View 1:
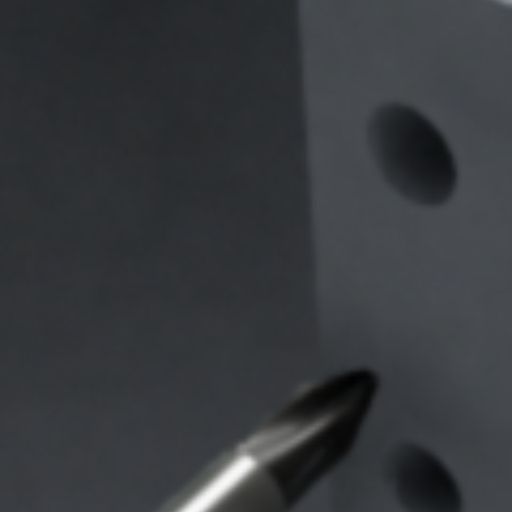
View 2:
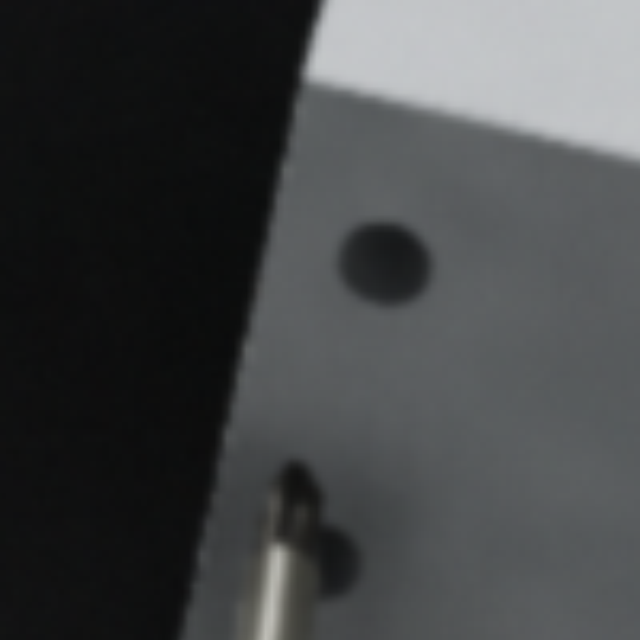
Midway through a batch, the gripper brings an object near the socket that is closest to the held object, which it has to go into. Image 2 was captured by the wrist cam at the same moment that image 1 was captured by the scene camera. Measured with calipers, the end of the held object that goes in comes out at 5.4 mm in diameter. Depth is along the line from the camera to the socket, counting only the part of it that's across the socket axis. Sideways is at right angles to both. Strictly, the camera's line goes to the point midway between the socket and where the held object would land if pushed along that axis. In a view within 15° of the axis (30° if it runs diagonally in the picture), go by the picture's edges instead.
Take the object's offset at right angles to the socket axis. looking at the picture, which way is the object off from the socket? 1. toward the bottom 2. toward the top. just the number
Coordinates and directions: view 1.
2
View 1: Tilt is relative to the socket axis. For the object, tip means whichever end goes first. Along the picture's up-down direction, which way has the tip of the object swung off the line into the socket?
Upward
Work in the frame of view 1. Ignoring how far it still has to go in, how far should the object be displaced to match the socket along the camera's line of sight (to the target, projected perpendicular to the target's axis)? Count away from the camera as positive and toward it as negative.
+5 mm
